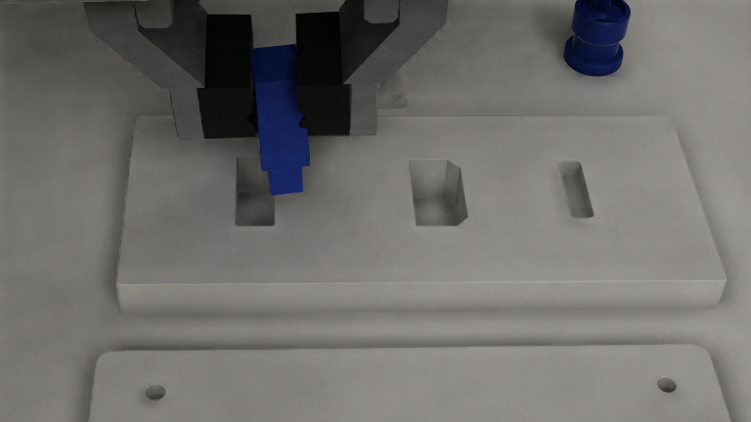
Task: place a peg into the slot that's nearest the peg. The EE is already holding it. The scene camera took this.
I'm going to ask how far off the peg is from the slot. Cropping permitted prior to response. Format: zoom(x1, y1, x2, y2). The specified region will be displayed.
zoom(190, 30, 450, 290)
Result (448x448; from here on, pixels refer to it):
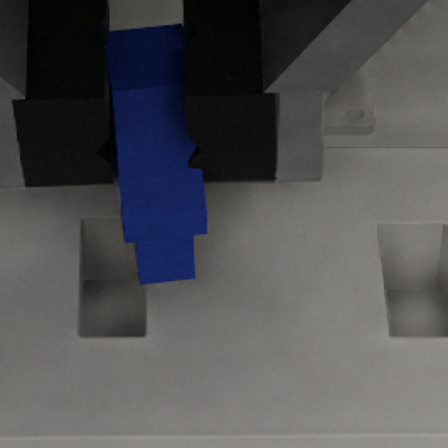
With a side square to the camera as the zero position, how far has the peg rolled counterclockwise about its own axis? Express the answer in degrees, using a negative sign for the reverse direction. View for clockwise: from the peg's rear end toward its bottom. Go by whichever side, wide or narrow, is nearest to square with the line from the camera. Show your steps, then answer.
Across its bottom, its midline runs from [130, 227] to [185, 221]
Square to the camera, that would run from [130, 225] to [185, 222]
So it's rolled about 4° counterclockwise
Answer: 4
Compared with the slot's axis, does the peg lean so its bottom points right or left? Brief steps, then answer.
Bottom at [158, 224]
20 mm back along its center line: [150, 98]
If it were straight, that would be at [158, 86]
The difference has a component of 8.5 px left
At about 9.25 px/mm, that's 8.5 / 9.25 = 0.9 mm
Its rear end leans asin(0.9 / 20) = 3° that way, so its bottom points right
Answer: right
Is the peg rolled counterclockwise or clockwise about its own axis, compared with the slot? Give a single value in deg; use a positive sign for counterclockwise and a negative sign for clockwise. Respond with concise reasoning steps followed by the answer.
Across its bottom, its midline runs from [130, 227] to [185, 221]
Matched to the slot, that would run from [130, 225] to [185, 223]
So it's rolled about 6° counterclockwise
Answer: 6
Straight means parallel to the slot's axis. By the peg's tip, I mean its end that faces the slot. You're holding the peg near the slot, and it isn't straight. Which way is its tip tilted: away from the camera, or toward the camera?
away
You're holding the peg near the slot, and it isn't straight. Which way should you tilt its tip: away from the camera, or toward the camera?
toward
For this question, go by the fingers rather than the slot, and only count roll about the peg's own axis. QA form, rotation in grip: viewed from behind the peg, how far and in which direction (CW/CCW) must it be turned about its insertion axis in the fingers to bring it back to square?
7° CW
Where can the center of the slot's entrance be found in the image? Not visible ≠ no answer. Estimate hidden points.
[112, 274]
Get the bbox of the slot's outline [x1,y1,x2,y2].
[77, 216, 146, 336]
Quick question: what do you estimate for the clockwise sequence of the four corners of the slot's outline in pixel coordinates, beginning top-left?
[80, 216], [145, 216], [146, 336], [77, 336]
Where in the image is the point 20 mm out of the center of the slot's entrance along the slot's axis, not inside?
[110, 142]
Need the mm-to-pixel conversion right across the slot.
8.6
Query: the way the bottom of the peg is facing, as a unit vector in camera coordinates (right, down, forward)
[-0.01, 0.65, 0.76]
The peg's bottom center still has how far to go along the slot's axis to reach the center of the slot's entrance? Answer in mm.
7.5 mm
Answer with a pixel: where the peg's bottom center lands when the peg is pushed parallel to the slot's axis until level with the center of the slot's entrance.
[157, 272]
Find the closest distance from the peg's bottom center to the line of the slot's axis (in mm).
5.3
